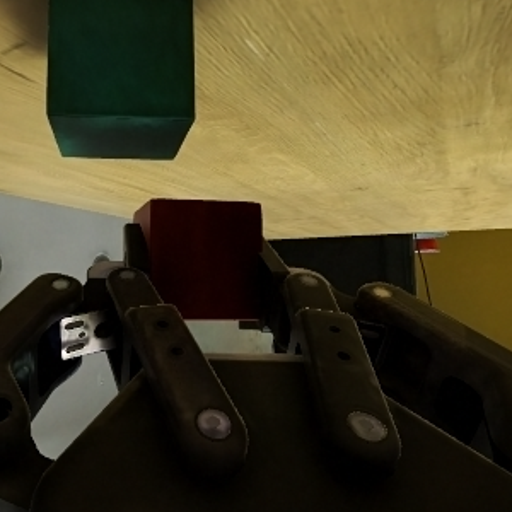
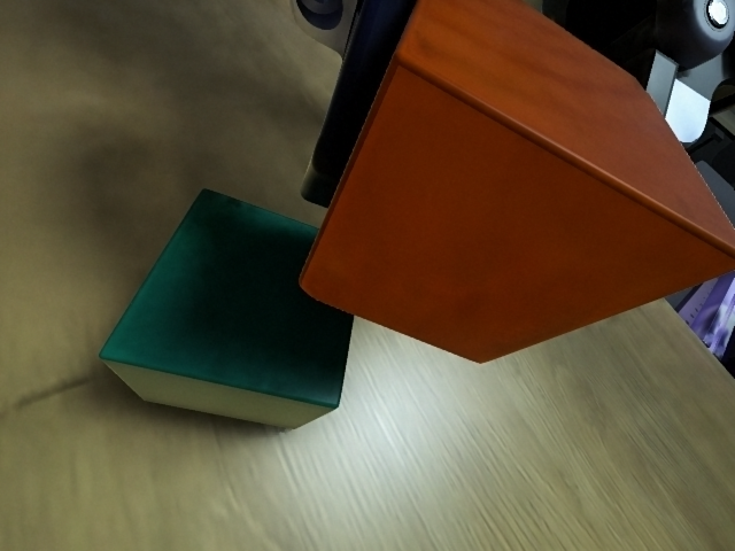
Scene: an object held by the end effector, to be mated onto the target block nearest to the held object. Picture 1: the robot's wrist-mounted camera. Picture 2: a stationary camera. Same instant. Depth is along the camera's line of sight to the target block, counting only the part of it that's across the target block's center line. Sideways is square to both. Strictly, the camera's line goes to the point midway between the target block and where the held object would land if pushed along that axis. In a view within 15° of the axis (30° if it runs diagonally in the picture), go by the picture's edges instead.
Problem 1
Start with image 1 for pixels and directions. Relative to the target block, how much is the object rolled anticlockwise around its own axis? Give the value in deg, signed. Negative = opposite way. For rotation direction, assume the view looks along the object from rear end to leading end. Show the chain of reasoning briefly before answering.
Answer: Across its leading end, its midline runs from (140, 206) to (240, 209)
Matched to the target block, that would run from (139, 206) to (242, 208)
So it's rolled about 5° clockwise
Final answer: -5
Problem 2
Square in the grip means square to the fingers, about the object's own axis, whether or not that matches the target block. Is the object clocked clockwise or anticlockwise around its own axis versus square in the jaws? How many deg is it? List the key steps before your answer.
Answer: Across its leading end, its midline runs from (140, 206) to (240, 209)
Square in the fingers, that would run from (139, 206) to (242, 208)
So it's rolled about 6° clockwise
Final answer: clockwise, 6 deg
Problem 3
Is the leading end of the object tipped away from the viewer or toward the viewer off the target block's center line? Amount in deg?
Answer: toward, 1 deg
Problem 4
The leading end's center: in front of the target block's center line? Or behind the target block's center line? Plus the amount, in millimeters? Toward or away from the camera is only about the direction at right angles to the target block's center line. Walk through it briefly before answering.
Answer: Image 1: leading end at (191, 207), target block at (119, 142)
Image 2: leading end at (407, 251), target block at (264, 286)
Let g be the gap along the axis, d the offset away from image 1's camera, and s the offset to the right in image 1
s ≈ 27.2 mm
In image 1 it looks 23.6 mm out along the axis: 0.95 g + 0.3 d - 0.02 s = 23.6
In image 2 it looks 13.9 mm out along the axis: 0.47 g - 0.88 d + 0.02 s = 13.9
Solving: g = 25.8 mm, d = -1.4 mm
Final answer: in front, 1.4 mm
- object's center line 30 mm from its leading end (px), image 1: (191, 288)
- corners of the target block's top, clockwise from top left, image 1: (45, 116), (196, 120), (174, 160), (61, 158)
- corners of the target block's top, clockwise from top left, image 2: (202, 183), (367, 243), (340, 410), (92, 357)
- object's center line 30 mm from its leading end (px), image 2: (508, 139)
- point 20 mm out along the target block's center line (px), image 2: (276, 241)
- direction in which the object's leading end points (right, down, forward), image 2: [-0.37, 0.47, 0.80]
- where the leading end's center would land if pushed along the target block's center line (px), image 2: (364, 301)
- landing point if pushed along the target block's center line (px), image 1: (190, 140)
